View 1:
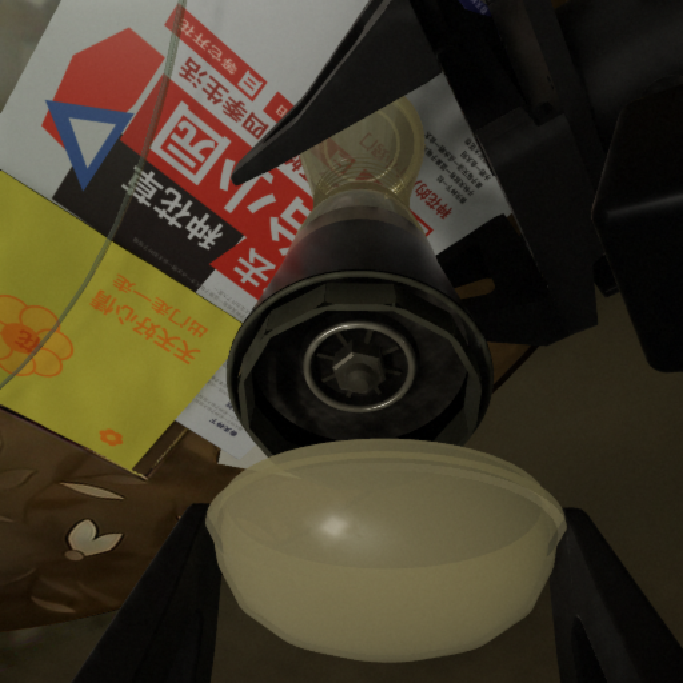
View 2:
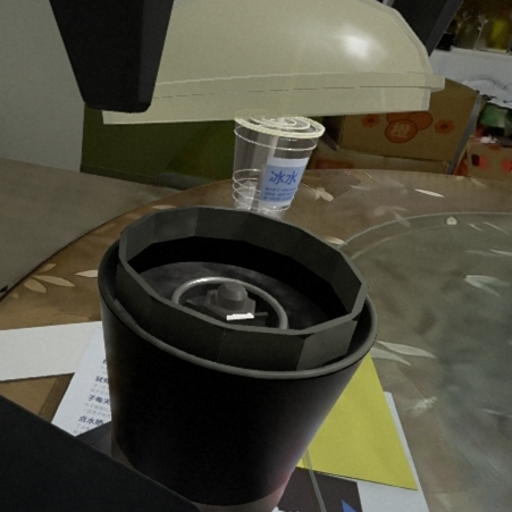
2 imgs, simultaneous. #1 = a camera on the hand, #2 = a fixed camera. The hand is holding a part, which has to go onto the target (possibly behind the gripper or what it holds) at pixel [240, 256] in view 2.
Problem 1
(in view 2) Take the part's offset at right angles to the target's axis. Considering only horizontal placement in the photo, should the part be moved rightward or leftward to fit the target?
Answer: It should be moved rightward.
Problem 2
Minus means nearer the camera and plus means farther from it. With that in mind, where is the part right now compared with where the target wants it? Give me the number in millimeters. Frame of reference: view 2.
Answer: -3.5 mm
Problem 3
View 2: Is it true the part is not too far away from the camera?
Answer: Yes
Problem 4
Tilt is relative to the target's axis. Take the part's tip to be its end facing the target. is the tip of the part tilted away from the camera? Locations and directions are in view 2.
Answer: no
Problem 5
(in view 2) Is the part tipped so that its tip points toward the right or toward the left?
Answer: Its tip points toward the right.
